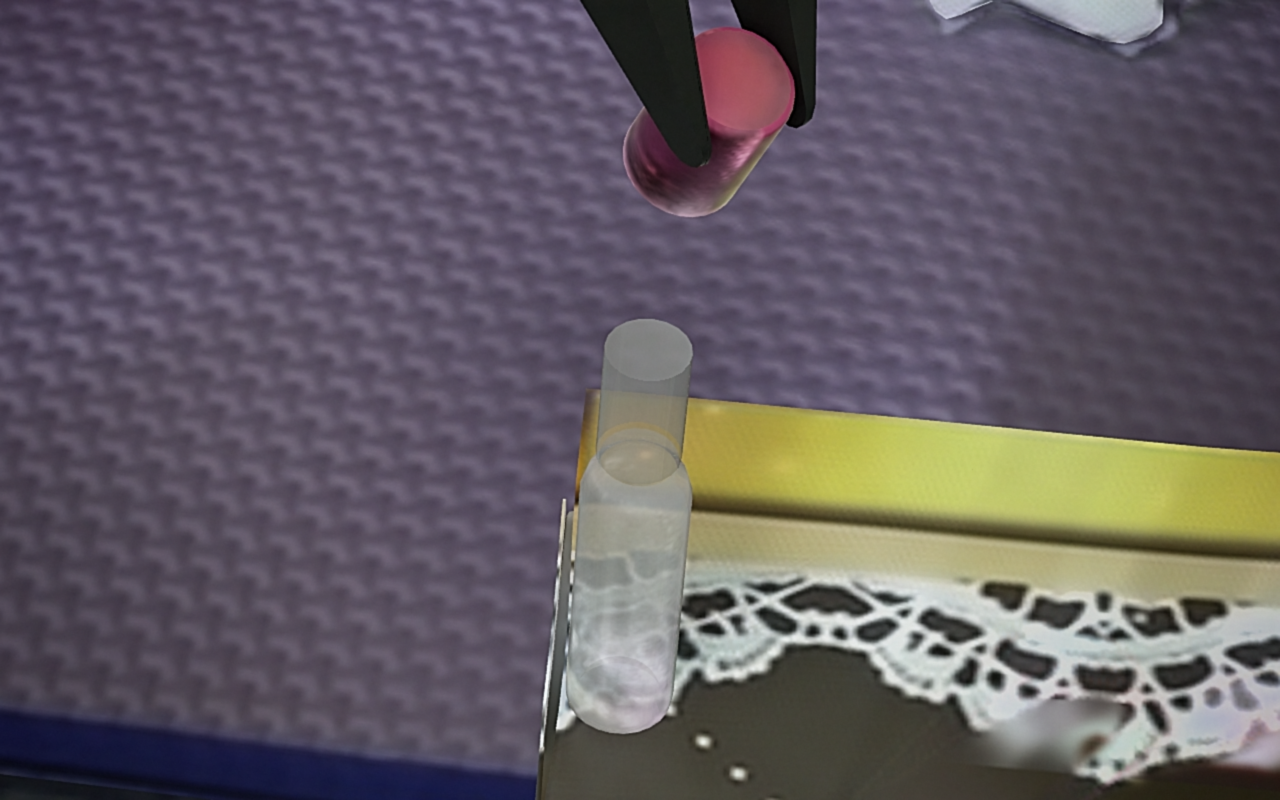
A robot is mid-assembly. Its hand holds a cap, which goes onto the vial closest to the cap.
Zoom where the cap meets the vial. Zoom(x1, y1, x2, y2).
zoom(390, 0, 950, 560)
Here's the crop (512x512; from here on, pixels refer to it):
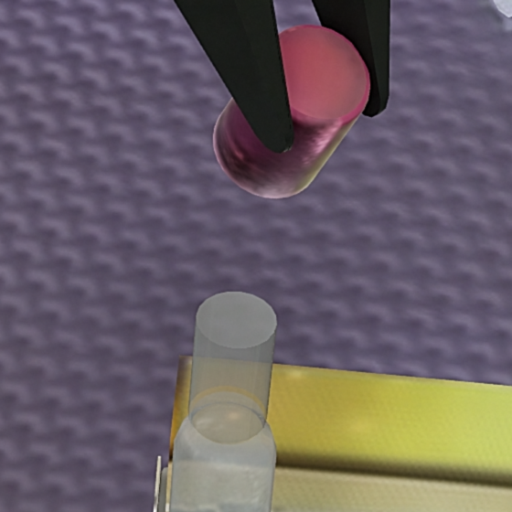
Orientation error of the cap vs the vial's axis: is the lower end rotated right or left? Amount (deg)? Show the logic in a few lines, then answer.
Lower end at [266, 147]
20 mm back along its center line: [310, 85]
If it were straight, that would be at [276, 46]
The difference has a component of 37.5 px right
At about 6.89 px/mm, that's 37.5 / 6.89 = 5.4 mm
Its top leans asin(5.4 / 20) = 16° that way, so its lower end points left
So: Left, 16°
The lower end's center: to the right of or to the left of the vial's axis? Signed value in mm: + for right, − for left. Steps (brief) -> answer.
Lower end at [266, 147], vial at [236, 319]
Gap along the axis ≈ 35.9 mm
Pushed straight on, it lands at [249, 318]
Its miss has a component of 12.9 px right
Scale that way ≈ 6.47 px/mm
Offset = 12.9 / 6.47 = 2.0 mm
So: 2.0
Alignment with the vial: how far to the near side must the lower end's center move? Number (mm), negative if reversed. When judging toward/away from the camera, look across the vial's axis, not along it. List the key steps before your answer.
Lower end at [266, 147], vial at [236, 319]
Gap along the axis ≈ 35.9 mm
Pushed straight on, it lands at [249, 318]
Its miss has a component of 2.0 px to the far side
Scale that way ≈ 4.54 px/mm
Offset = 2.0 / 4.54 = 0.4 mm
So: 0.4
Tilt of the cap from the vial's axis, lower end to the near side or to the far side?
Far side
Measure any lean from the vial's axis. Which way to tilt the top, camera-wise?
Away from the camera.
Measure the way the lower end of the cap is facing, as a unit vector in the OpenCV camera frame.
[-0.31, 0.41, 0.86]
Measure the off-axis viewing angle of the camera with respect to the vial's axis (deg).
45°
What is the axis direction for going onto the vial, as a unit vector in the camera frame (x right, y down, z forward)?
[-0.07, 0.70, 0.71]
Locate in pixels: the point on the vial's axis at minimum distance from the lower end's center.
[252, 148]
